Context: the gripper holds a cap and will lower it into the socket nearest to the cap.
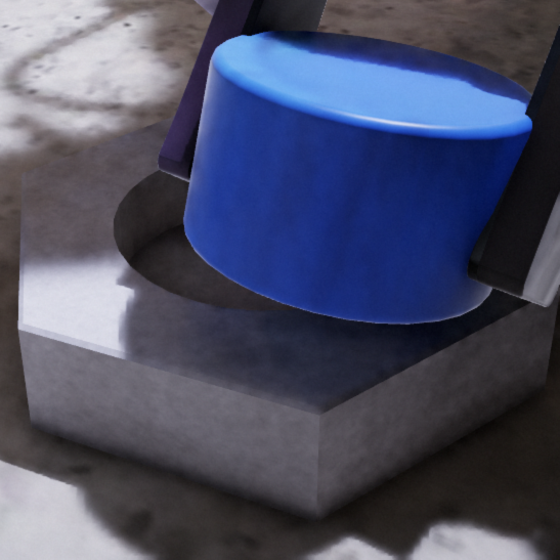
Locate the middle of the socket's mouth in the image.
[259, 220]
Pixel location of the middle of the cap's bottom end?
[332, 252]
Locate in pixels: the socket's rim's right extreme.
[414, 224]
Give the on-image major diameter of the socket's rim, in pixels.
301
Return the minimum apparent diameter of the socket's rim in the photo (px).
162
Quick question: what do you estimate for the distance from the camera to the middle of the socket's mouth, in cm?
18.3 cm
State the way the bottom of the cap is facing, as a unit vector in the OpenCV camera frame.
[-0.10, 0.92, 0.37]
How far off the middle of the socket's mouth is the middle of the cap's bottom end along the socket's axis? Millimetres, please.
7.5 mm
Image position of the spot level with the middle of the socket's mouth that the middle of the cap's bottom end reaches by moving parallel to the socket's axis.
[331, 295]
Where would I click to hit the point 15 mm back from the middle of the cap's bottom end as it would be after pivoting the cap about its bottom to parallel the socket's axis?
[336, 158]
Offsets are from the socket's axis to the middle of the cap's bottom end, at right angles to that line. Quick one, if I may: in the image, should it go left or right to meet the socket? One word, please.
left
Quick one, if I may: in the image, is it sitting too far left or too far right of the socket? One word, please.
right
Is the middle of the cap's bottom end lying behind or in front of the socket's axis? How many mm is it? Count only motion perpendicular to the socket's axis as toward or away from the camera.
19.1 mm in front
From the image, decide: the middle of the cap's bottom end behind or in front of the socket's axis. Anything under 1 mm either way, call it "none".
in front
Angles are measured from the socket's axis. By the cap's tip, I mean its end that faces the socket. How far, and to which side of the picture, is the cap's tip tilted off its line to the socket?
9° to the left
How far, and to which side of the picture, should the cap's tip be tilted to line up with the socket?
9° to the right
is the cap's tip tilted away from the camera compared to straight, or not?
no
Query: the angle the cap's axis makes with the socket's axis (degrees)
14
